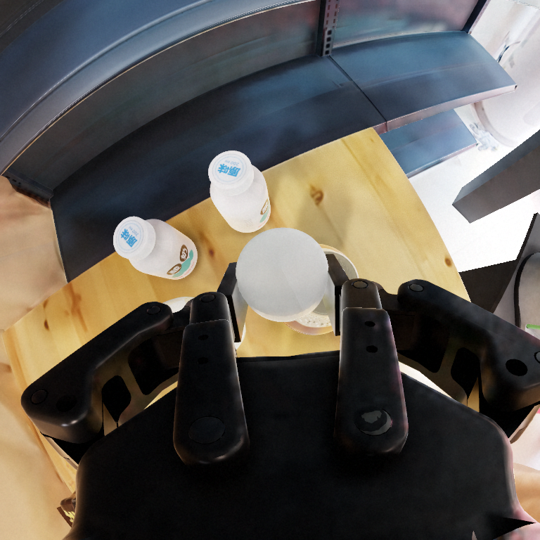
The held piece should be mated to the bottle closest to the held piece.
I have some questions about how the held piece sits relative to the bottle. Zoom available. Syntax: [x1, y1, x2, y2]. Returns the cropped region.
[180, 170, 410, 400]
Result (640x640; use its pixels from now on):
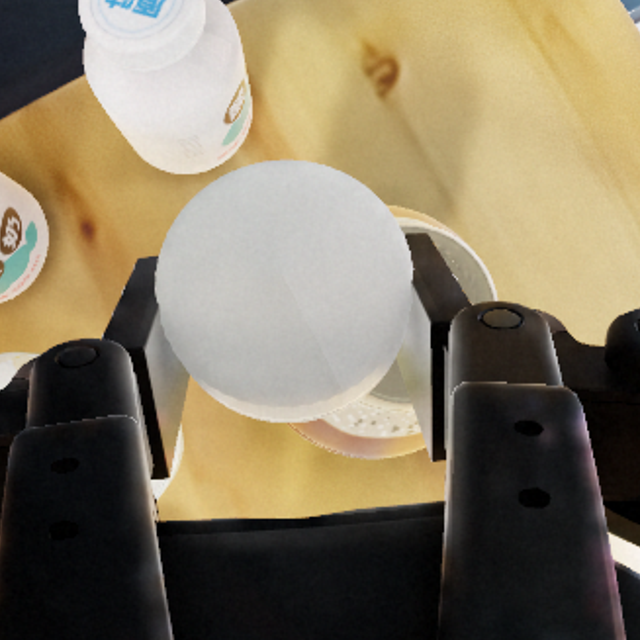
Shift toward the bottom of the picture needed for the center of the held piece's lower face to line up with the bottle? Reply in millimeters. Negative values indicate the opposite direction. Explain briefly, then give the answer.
Leading end at (288, 305), bottle at (409, 314)
Gap along the axis ≈ 5.3 mm
Pushed straight on, it lands at (289, 307)
Its miss has a component of 7.6 px toward the top of the picture
Scale that way ≈ 5.84 px/mm
Offset = 7.6 / 5.84 = 1.3 mm
So: 1.3
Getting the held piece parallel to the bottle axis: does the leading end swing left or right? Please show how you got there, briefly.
Leading end at (288, 305)
10 mm back along its center line: (284, 286)
If it were straight, that would be at (287, 299)
The difference has a component of 2.9 px left
At about 6.6 px/mm, that's 2.9 / 6.6 = 0.4 mm
Its back end leans asin(0.4 / 10) = 2° that way, so its leading end points right
So: Left
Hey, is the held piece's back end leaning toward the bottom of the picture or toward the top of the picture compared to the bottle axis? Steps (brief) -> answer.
Leading end at (288, 305)
10 mm back along its center line: (284, 286)
If it were straight, that would be at (287, 299)
The difference has a component of 13.0 px toward the top of the picture
At about 6.57 px/mm, that's 13.0 / 6.57 = 2.0 mm
Its back end leans asin(2.0 / 10) = 12° that way, so its leading end points toward the bottom of the picture
So: Up
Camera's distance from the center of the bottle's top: 13.4 cm
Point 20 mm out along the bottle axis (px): (428, 304)
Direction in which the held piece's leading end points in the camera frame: [0.10, 0.31, 0.94]
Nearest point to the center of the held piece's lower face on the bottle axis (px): (413, 312)
